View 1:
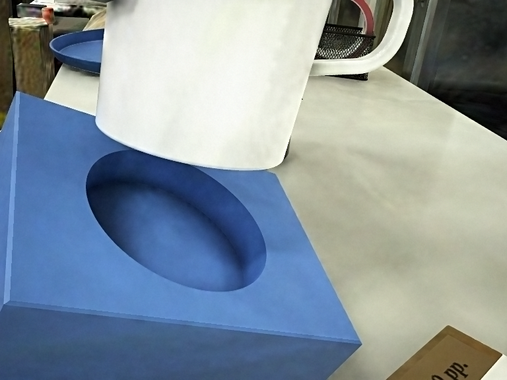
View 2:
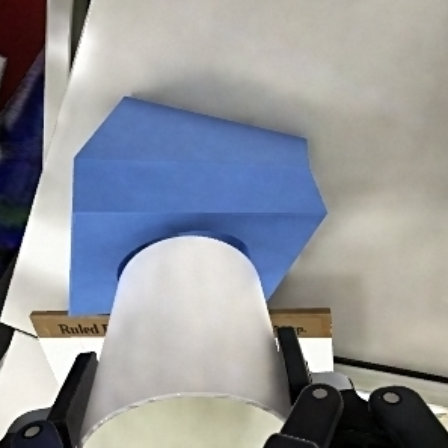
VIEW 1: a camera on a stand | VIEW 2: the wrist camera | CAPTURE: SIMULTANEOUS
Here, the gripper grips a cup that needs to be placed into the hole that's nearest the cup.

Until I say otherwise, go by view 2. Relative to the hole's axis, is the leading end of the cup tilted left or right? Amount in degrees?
Right, 6°
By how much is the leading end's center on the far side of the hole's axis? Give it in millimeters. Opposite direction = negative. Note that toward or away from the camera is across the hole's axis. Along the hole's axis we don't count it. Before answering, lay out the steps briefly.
View 2: leading end at x=189, y=292, hole at x=185, y=269
View 1: leading end at x=191, y=139, hole at x=182, y=214
Let g be the gap along the axis, d the offset away from view 2's camera, and s the offset to the right in view 2
s ≈ 0.5 mm
In view 2 it looks 10.7 mm out along the axis: 0.87 g + 0.48 d = 10.7
In view 1 it looks 23.7 mm out along the axis: 0.83 g - 0.37 d + 0.41 s = 23.7
Solving: g = 21.2 mm, d = -16.0 mm
=> -16.0
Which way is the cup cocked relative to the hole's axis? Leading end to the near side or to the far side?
Far side
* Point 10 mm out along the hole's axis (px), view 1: x=195, y=193
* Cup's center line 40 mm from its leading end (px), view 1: x=215, y=22
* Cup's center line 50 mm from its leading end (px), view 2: x=190, y=386
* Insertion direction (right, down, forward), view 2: [-0.19, -0.75, 0.63]
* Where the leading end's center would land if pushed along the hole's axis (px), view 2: x=183, y=253
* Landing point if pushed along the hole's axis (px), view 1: x=165, y=183
